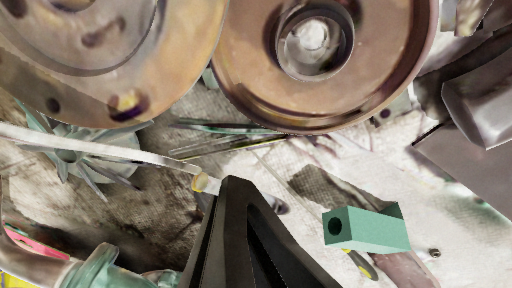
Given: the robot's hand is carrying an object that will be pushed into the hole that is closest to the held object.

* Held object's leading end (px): (288, 210)
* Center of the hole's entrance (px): (334, 226)
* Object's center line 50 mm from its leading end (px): (205, 184)
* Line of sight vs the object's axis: 46°
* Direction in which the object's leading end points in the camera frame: [0.76, 0.34, 0.56]
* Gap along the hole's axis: 35 mm
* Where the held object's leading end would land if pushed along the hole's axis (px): (335, 220)
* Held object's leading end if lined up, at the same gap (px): (287, 216)
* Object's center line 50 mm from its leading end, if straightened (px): (198, 190)
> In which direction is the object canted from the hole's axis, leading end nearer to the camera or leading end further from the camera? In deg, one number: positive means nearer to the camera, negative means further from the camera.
-6
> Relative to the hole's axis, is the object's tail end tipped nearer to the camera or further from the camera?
Nearer
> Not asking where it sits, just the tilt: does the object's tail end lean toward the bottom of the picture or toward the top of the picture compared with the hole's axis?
Up
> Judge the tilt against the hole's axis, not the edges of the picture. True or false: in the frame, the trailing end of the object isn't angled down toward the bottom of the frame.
True
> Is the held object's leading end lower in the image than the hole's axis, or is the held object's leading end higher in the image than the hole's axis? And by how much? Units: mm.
Higher, 3 mm
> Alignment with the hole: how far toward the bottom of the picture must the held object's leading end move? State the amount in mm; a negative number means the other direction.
3
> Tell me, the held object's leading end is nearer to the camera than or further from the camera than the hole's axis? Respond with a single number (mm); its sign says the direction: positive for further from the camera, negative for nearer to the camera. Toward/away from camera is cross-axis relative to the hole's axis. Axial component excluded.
0
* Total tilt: 6°
